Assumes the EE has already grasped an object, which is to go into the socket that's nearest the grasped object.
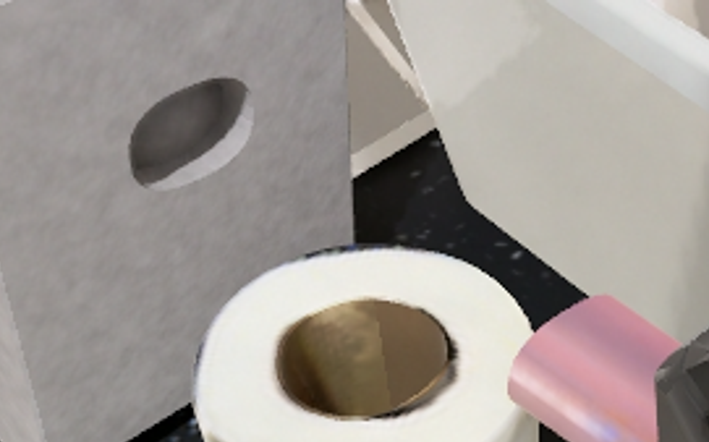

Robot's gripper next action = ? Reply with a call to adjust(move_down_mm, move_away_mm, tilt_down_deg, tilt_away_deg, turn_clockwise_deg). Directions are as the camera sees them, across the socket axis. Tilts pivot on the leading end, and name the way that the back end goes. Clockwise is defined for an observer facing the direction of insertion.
adjust(3.9, 2.9, -3, 2, 0)
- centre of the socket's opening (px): (193, 134)
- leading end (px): (563, 348)
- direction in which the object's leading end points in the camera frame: [-0.72, -0.53, 0.45]
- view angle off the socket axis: 47 degrees
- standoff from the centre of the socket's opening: 124 mm
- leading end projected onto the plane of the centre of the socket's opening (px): (194, 116)
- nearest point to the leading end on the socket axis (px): (559, 366)
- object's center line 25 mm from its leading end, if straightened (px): (653, 405)
